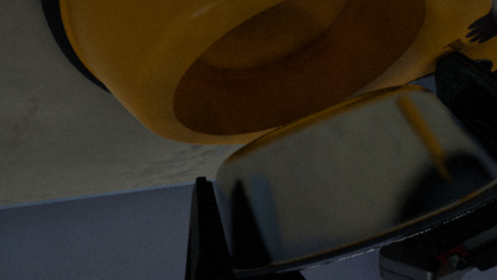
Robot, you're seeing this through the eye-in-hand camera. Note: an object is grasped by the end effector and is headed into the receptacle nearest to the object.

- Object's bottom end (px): [312, 130]
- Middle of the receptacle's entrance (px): [296, 82]
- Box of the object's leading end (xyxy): [218, 81, 415, 166]
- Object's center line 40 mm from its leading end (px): [345, 209]
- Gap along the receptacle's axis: 27.2 mm
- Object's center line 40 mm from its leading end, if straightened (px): [344, 210]
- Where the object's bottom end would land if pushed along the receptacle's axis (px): [292, 83]

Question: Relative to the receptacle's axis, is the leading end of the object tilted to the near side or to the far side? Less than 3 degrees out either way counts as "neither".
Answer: Near side

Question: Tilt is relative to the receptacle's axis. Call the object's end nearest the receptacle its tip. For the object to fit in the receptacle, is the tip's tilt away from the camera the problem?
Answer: No
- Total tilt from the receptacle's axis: 7 degrees
